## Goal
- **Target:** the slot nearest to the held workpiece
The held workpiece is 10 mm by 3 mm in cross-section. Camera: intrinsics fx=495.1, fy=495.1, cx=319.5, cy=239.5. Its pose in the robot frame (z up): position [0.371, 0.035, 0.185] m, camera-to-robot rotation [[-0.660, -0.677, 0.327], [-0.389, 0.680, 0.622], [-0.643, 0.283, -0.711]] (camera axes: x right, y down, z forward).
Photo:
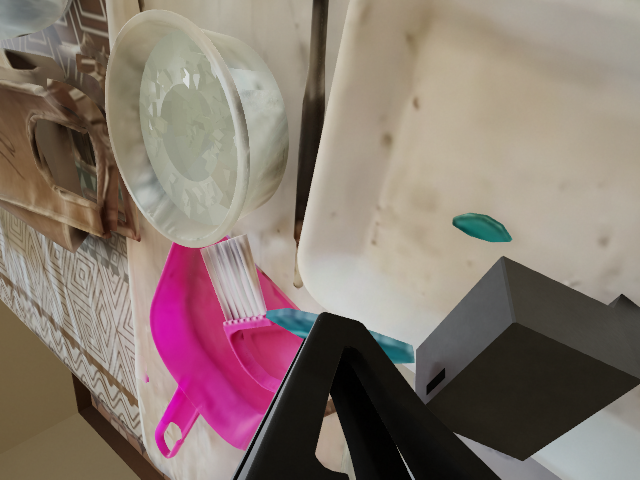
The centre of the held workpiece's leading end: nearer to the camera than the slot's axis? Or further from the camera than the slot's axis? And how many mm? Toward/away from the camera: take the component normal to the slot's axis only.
6.5 mm further
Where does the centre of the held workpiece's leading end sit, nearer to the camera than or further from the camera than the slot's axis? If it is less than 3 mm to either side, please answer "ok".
Further
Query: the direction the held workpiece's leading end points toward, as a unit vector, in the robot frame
[-0.74, 0.01, -0.67]
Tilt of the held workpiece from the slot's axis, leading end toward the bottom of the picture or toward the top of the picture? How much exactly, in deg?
6° up
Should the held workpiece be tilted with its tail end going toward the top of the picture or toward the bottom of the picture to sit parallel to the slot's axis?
Up
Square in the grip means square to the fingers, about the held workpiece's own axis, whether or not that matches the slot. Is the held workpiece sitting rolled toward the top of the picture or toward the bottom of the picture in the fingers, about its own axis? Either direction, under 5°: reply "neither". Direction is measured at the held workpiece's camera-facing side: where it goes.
neither
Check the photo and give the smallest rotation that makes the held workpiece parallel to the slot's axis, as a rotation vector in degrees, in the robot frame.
[0, 9, 1]
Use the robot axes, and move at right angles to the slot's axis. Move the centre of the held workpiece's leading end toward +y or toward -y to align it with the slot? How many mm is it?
2.0 mm -y
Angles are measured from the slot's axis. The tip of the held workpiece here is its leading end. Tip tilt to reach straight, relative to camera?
7° toward the camera.
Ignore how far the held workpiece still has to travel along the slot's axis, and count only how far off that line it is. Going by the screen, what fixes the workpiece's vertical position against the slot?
Bring it lower
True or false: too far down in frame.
False
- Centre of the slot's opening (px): [435, 381]
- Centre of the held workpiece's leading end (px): [415, 358]
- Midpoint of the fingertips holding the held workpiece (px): [332, 330]
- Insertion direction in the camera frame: [0.90, 0.41, 0.11]
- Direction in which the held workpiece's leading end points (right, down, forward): [0.92, 0.32, 0.24]
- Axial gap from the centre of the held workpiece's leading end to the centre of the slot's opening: 6.3 mm
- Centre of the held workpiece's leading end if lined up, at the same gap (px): [417, 374]
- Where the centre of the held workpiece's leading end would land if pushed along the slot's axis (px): [432, 365]
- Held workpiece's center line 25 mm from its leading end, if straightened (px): [345, 327]
